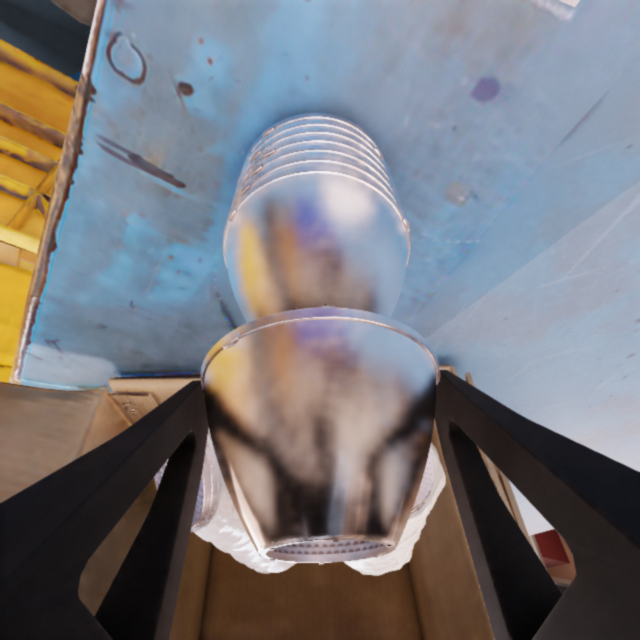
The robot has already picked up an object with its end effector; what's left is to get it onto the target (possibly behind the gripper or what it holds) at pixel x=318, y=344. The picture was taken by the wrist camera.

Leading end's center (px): [320, 384]
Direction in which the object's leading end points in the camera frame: [-0.04, -0.76, 0.64]
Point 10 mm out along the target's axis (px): [318, 370]
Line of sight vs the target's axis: 49.5 deg
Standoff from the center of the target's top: 7.8 mm
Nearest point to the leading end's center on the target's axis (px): [318, 364]
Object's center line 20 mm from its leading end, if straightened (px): [321, 445]
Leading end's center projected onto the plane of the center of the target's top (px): [320, 364]

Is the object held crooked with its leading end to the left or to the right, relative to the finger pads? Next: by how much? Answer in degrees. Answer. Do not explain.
Left, 0.1 deg

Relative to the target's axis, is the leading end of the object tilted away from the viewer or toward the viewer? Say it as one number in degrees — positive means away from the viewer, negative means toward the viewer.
-4.2

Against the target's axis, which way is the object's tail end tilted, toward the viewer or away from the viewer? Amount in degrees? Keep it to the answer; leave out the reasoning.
Away, 4.2 deg

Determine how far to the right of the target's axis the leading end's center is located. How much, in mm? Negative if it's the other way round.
0.4

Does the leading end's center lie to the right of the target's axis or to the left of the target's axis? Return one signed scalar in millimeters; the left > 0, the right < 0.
-0.4

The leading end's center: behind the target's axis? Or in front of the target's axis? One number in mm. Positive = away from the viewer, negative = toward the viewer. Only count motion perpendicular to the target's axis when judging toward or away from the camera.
9.8

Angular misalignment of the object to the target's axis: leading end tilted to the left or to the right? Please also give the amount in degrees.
Left, 1.1 deg
